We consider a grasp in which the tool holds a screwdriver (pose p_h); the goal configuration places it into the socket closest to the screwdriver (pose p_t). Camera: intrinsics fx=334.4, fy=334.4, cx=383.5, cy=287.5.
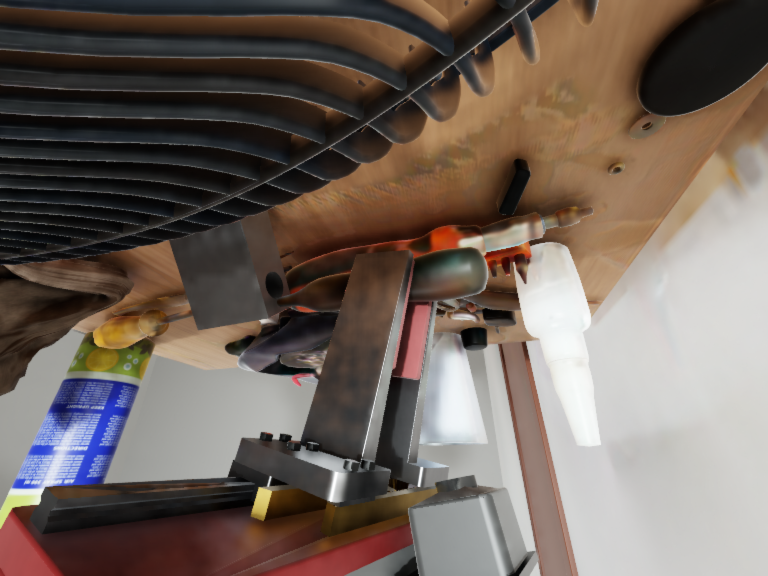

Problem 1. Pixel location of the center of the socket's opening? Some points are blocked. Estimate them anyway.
[274, 285]
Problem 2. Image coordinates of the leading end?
[279, 302]
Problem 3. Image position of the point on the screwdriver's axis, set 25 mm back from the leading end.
[316, 296]
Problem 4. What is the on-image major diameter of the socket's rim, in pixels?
28
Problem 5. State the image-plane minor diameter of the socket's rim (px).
17
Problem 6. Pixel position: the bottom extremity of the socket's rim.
[277, 298]
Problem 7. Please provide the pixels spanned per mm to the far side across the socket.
1.2
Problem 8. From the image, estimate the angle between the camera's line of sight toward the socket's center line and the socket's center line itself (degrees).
54.1
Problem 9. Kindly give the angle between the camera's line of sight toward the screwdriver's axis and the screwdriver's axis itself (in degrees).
43.5
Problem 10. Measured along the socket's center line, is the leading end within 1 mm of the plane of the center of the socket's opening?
Yes
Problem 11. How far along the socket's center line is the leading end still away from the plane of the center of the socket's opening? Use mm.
0 mm
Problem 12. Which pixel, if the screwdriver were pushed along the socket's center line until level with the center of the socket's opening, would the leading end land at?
[278, 302]
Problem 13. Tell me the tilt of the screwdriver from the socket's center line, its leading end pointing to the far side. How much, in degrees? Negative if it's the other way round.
+10.7
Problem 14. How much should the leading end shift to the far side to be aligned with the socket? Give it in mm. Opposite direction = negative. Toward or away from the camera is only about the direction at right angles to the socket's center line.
0
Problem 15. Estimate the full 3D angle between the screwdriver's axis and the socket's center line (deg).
10.7
